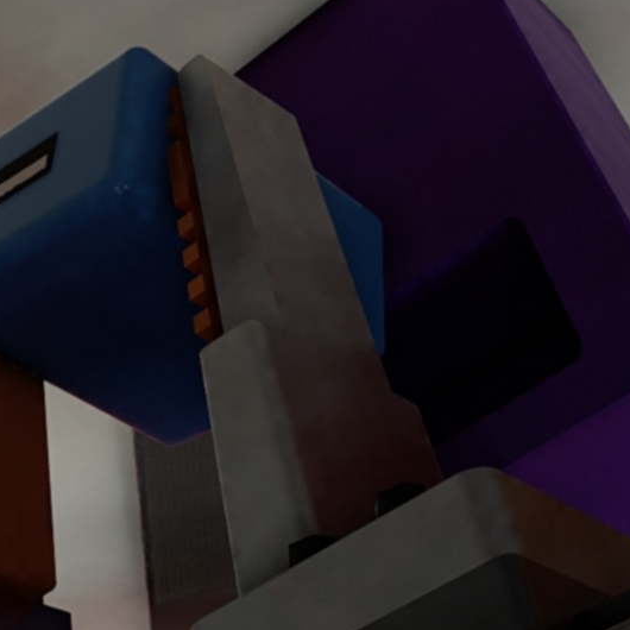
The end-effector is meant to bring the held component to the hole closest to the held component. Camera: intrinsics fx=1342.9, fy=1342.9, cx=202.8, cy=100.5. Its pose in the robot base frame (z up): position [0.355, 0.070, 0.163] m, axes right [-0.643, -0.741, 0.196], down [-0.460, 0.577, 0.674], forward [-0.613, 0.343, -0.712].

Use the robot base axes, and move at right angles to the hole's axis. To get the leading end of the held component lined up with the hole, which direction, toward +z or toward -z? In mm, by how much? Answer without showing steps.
+z, 5.4 mm
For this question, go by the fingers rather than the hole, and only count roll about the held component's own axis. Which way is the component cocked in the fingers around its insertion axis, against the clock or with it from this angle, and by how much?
With the clock, 11°
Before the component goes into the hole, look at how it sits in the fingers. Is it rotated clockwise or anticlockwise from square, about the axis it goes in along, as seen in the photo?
It's rotated clockwise from square.
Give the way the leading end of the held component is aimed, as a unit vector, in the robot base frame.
[-0.99, -0.06, 0.13]
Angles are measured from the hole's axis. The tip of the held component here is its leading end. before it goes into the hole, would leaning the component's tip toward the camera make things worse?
yes
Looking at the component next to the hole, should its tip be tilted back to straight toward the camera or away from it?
Its tip should be tilted back away from the camera.
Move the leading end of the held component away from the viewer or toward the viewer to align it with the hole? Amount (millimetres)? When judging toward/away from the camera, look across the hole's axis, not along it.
toward, 11.2 mm
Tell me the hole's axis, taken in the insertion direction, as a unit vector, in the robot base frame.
[-1.00, 0.00, 0.00]
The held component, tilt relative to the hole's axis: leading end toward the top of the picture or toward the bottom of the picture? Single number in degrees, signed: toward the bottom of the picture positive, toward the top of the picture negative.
+1
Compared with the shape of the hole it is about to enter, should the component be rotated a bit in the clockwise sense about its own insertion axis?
No
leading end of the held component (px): (282, 341)
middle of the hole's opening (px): (424, 359)
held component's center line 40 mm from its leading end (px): (44, 192)
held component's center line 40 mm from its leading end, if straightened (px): (62, 214)
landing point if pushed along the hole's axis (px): (338, 373)
